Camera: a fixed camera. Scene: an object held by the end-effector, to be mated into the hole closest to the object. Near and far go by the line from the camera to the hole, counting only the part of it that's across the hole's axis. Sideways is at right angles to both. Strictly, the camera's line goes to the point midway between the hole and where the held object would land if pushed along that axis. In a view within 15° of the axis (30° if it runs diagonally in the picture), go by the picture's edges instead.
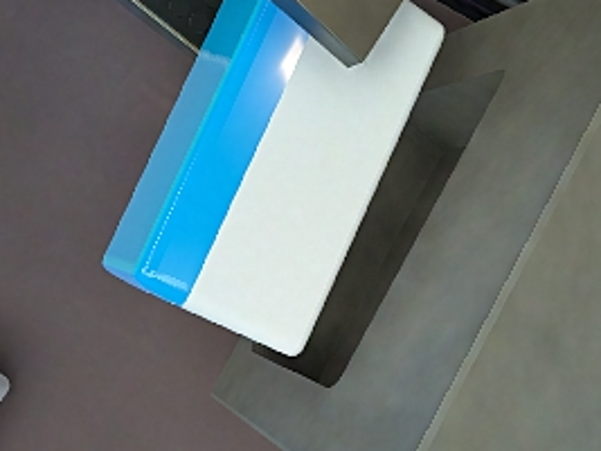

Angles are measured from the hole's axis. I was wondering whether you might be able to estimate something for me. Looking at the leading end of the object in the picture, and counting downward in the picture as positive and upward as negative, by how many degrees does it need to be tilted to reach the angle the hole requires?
+5°
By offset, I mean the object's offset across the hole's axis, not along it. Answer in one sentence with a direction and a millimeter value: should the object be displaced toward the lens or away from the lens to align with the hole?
It should be displaced 1.7 mm toward the lens.
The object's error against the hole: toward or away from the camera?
Away
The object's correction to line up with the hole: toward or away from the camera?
Toward
